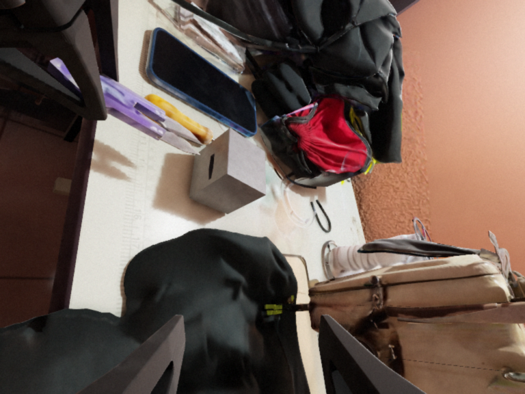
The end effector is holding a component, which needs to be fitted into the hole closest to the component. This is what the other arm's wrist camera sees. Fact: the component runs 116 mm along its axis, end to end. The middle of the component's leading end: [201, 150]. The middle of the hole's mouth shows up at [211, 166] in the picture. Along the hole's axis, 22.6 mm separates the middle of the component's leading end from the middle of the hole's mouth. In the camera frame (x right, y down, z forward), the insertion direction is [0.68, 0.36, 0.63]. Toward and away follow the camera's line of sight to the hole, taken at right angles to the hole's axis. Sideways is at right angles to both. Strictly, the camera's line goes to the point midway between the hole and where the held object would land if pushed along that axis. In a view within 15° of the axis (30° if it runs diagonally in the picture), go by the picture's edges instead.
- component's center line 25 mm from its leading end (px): [176, 135]
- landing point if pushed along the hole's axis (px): [221, 161]
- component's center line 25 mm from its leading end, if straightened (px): [177, 136]
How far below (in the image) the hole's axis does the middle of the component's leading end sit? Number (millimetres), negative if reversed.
-9.1
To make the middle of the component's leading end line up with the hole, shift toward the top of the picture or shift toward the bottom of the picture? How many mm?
9.1 mm down
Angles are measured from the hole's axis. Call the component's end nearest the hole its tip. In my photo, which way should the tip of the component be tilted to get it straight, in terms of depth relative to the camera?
Away from the camera
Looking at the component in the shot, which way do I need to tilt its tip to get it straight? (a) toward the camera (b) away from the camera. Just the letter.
b
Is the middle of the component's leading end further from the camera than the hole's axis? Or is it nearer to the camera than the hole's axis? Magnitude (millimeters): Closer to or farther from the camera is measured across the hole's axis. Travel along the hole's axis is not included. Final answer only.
13.0 mm nearer
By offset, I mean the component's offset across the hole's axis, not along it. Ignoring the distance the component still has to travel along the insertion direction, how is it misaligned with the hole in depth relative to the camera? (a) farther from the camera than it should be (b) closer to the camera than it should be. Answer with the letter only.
b
